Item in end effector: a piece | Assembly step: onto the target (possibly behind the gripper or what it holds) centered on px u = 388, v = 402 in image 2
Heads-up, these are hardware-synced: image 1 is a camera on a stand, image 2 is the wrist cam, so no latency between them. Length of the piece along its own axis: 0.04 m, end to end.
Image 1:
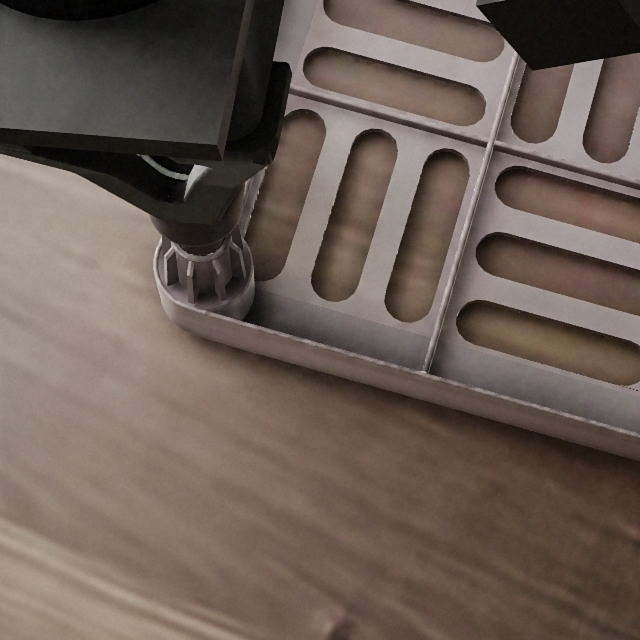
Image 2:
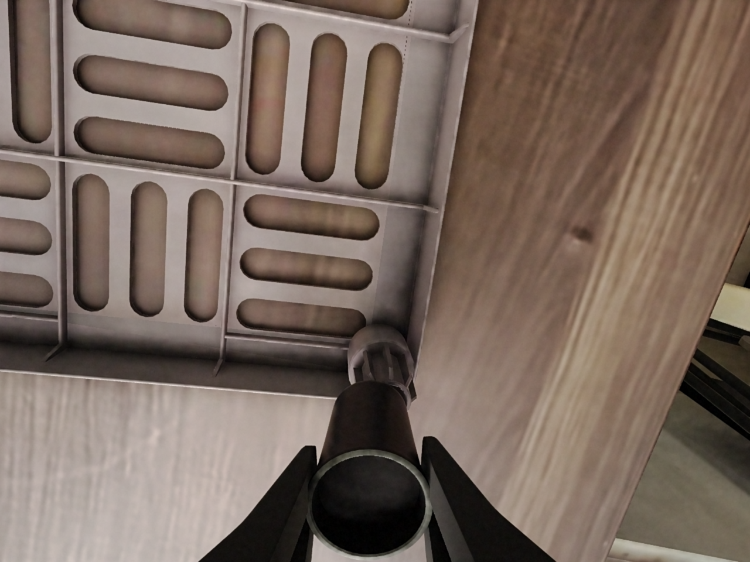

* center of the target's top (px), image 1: [200, 232]
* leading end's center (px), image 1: [194, 206]
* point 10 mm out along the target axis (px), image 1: [199, 216]
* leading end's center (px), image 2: [369, 412]
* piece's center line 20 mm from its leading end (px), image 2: [369, 451]
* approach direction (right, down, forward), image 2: [-0.08, -0.22, 0.97]
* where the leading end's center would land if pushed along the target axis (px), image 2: [369, 410]
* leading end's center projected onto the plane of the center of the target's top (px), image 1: [195, 208]
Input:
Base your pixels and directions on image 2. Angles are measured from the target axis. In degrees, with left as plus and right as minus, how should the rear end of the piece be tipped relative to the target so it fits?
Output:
-4.4°
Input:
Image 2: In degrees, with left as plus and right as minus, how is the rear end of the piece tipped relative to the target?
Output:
+4.4°
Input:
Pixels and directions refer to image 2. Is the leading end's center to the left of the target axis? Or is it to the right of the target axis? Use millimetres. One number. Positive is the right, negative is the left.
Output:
-6
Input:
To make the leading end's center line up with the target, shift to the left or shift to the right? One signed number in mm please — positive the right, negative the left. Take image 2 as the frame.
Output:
6
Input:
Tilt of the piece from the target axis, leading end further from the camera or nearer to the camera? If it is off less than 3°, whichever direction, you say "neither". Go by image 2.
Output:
neither
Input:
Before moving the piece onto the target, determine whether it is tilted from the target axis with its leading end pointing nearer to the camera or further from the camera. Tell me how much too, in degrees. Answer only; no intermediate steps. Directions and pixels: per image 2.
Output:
further, 1.1°
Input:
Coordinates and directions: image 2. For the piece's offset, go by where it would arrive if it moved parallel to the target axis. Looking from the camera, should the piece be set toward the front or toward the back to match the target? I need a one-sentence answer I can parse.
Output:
It should be set toward the front.
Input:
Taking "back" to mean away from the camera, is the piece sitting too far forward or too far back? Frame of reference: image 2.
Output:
too far back
